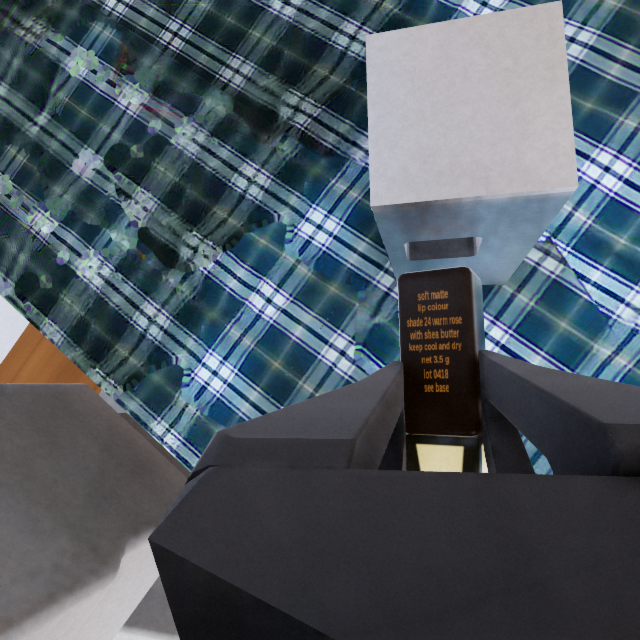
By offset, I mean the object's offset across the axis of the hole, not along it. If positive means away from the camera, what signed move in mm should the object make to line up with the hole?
+3.6 mm
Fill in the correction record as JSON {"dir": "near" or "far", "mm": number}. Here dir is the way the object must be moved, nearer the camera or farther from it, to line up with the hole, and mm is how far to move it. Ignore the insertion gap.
{"dir": "far", "mm": 3.6}
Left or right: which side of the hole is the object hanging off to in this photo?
left
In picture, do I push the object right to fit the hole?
Yes
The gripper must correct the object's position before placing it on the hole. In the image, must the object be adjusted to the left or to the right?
To the right
